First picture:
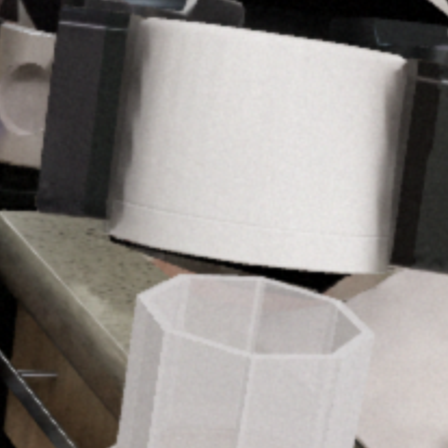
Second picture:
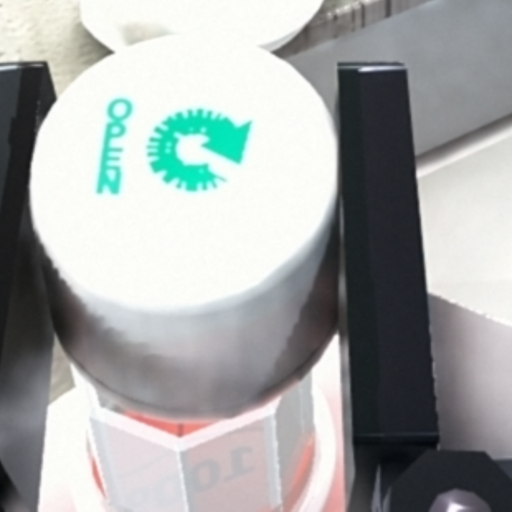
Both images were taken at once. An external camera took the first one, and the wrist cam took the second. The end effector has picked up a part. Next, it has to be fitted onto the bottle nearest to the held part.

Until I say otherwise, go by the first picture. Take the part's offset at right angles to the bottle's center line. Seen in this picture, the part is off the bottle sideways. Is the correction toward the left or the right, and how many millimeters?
Toward the right, 1.9 mm

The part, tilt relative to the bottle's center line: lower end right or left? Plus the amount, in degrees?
right, 2 degrees

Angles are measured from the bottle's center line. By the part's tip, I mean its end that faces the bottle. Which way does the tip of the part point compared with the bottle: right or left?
Right

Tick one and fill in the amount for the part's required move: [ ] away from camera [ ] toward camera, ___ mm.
Away from camera, 2.1 mm

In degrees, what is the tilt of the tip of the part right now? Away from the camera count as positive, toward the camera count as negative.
-12°
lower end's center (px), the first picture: (250, 249)
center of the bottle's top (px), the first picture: (256, 314)
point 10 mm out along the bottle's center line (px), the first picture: (269, 231)
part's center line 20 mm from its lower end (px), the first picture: (272, 68)
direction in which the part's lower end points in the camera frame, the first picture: [-0.14, 0.98, 0.16]
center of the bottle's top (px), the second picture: (187, 333)
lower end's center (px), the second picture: (198, 269)
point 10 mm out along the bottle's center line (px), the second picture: (179, 276)
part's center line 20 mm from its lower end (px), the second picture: (187, 176)
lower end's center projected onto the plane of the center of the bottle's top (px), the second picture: (204, 316)
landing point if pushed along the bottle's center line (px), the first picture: (239, 318)

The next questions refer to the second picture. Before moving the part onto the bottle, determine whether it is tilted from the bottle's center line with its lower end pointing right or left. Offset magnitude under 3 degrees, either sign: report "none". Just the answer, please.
none
